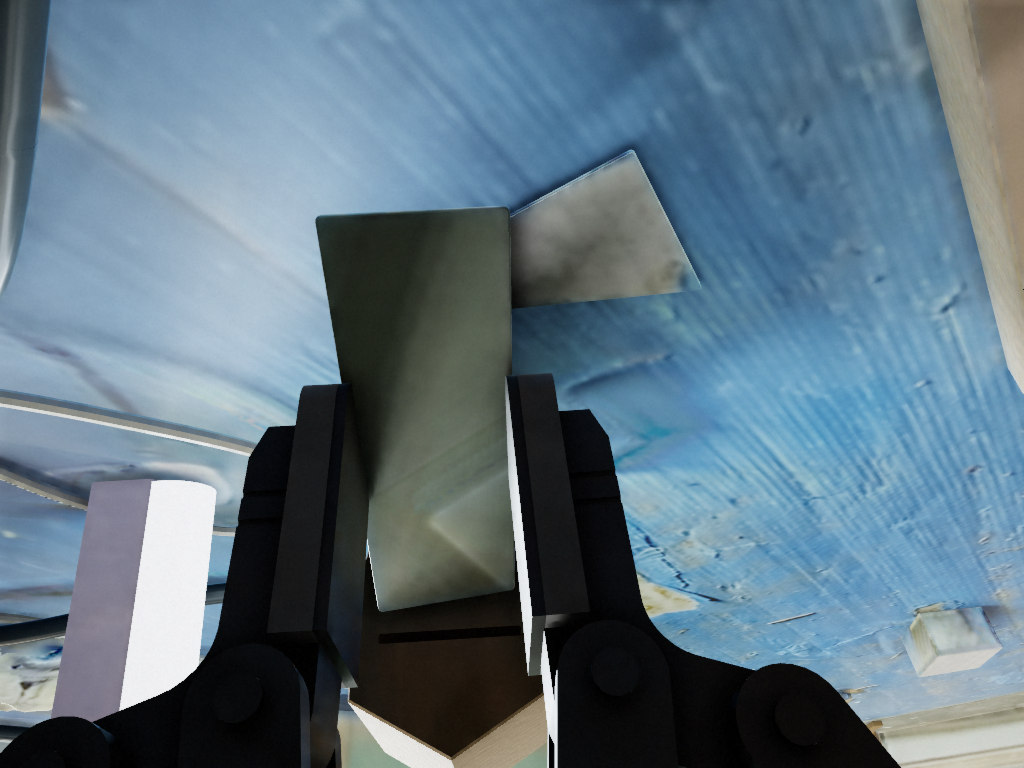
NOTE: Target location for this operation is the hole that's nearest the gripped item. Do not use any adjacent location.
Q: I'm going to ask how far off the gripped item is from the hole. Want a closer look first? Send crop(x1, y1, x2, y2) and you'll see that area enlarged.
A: crop(200, 168, 800, 768)
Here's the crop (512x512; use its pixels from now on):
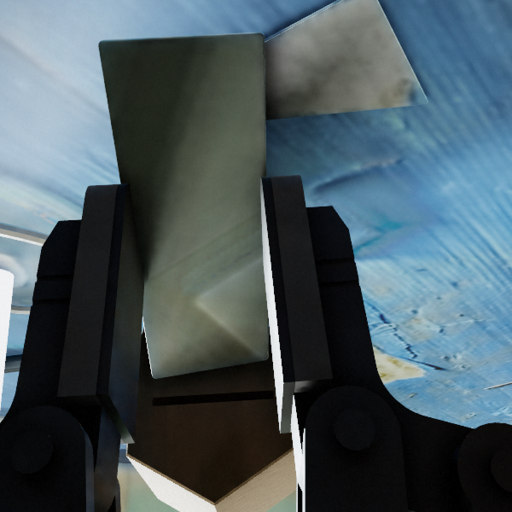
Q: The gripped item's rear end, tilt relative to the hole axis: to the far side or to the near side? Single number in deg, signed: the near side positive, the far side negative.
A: -23
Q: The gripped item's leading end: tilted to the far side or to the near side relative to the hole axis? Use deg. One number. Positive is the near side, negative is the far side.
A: 23
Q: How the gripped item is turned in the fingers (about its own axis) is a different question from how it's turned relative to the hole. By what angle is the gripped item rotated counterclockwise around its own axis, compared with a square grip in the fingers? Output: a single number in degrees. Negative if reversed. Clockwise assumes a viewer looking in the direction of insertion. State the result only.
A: 6
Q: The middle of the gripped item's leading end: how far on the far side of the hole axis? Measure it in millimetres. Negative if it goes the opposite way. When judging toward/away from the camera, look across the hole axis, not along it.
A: 4.1
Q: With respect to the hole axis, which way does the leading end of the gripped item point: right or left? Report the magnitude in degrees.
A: Left, 6°
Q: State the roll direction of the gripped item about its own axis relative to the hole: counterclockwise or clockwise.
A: Counterclockwise
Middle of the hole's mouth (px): (213, 398)
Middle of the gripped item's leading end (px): (211, 369)
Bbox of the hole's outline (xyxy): [152, 390, 274, 406]
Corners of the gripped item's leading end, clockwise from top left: (153, 376), (266, 360), (267, 363), (153, 379)
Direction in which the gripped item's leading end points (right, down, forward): [0.02, 0.87, 0.49]
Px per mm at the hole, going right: 4.8
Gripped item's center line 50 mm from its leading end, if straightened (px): (183, 243)
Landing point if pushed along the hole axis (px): (213, 378)
